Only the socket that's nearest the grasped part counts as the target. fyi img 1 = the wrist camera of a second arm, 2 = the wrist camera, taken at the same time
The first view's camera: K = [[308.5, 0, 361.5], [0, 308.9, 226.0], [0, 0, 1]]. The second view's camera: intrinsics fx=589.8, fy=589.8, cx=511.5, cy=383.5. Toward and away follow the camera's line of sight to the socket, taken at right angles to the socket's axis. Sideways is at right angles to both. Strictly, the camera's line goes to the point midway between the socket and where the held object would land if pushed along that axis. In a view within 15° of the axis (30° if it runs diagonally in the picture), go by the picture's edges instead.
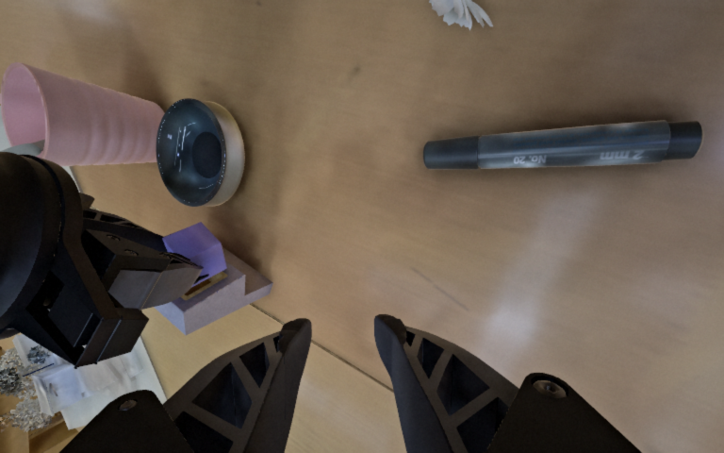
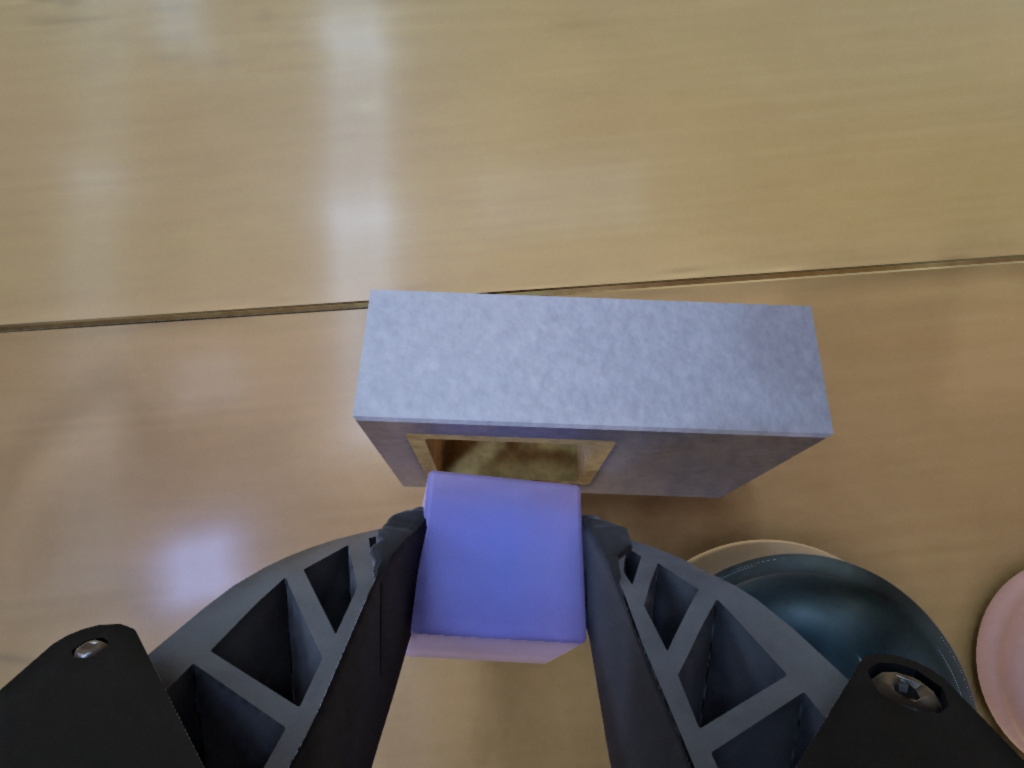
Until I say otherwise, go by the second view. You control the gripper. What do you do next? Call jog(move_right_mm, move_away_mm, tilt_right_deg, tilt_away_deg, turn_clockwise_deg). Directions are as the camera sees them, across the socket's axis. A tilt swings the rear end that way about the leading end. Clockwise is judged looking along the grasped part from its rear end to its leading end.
jog(2.8, -5.5, 0, 11, -10)

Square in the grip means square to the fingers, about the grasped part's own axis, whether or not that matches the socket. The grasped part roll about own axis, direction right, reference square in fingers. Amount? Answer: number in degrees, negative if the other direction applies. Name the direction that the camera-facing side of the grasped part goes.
+10.0
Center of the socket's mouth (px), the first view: (191, 274)
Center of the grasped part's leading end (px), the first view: (200, 266)
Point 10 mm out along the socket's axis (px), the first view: (191, 265)
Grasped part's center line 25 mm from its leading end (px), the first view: (192, 243)
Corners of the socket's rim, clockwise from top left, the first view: (159, 274), (196, 256), (222, 275), (186, 296)
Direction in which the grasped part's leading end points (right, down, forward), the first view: [-0.14, 0.73, 0.67]
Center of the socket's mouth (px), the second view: (509, 462)
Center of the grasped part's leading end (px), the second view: (494, 502)
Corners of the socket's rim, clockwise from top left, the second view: (424, 438), (597, 445), (577, 481), (439, 476)
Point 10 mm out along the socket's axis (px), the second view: (507, 511)
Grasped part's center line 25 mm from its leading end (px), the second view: (489, 629)
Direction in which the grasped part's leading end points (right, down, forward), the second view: [0.02, -0.84, 0.54]
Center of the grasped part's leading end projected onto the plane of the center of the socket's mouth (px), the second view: (495, 468)
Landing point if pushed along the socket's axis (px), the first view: (200, 273)
